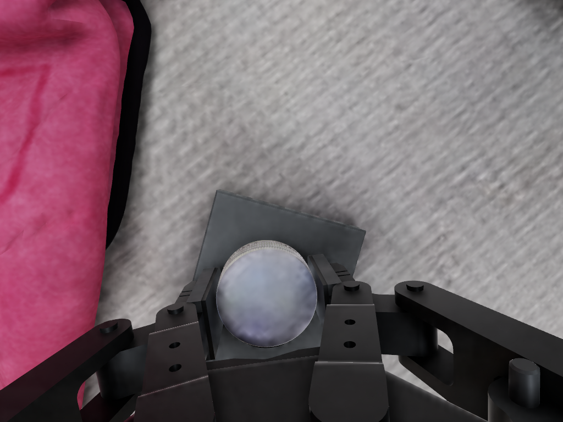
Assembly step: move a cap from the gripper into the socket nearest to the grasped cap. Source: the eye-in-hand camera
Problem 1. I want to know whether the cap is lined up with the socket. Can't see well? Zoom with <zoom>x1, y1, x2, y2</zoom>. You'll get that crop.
<zoom>150, 150, 420, 420</zoom>
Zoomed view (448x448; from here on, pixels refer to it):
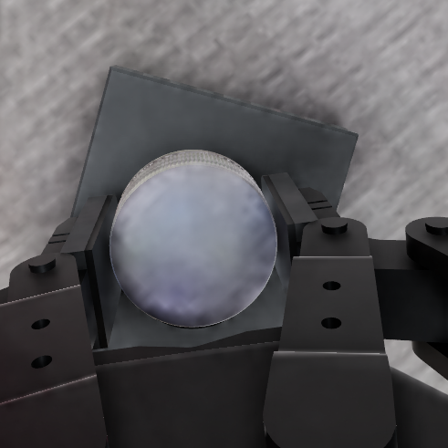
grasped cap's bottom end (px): (192, 224)
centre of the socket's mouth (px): (194, 260)
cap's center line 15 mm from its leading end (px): (194, 243)
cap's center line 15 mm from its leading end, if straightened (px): (195, 244)
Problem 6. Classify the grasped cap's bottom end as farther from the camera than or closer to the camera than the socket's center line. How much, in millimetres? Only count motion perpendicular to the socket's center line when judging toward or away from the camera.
closer, 14.2 mm
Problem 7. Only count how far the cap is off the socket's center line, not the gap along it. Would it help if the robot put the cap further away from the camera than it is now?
Yes
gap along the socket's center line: 12.3 mm
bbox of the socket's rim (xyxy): [122, 189, 265, 328]
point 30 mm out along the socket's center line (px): (200, 306)
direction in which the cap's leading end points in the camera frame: [-0.07, -0.07, 0.99]
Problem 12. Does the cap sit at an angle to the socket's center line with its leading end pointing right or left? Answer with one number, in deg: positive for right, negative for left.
1
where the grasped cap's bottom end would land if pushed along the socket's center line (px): (190, 211)
